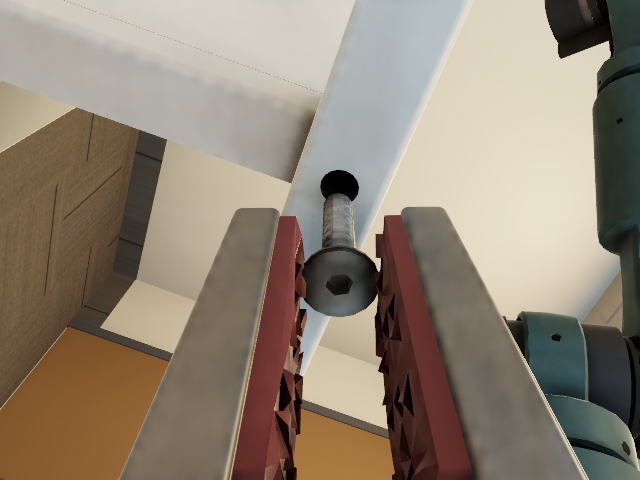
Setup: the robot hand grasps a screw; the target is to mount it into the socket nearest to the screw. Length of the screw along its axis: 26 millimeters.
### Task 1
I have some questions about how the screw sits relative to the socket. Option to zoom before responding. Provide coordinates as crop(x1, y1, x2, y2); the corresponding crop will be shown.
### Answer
crop(210, 130, 420, 340)
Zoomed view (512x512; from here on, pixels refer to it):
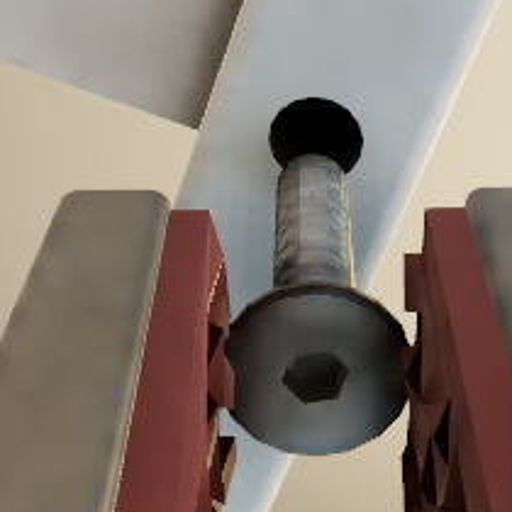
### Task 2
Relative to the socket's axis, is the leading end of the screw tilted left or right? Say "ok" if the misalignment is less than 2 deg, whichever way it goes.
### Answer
left
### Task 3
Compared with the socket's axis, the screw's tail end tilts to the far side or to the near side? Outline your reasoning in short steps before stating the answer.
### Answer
If it were straight, the screw would be seen about 29° from end-on
It's seen about 23° from end-on
Its tail end leans 29 - 23 = 6° to the near side, so its leading end points to the far side
Answer: near side
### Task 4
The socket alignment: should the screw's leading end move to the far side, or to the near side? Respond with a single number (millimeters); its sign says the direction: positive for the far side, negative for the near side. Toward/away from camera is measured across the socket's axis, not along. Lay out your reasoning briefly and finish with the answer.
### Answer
Leading end at (312, 183), socket at (315, 140)
Gap along the axis ≈ 0.6 mm
Pushed straight in, it lands at (313, 179)
Its miss has a component of 38.4 px to the far side
Scale that way ≈ 13.07 px/mm
Offset = 38.4 / 13.07 = 2.9 mm
Answer: -2.9
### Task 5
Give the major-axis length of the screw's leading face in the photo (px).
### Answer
70
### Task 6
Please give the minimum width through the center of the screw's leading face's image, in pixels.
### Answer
64
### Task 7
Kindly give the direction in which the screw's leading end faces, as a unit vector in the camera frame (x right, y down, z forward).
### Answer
[0.02, -0.44, 0.90]
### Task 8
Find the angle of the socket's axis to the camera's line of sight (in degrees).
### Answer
27
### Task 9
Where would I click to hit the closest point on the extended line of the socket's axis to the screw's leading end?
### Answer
(314, 144)
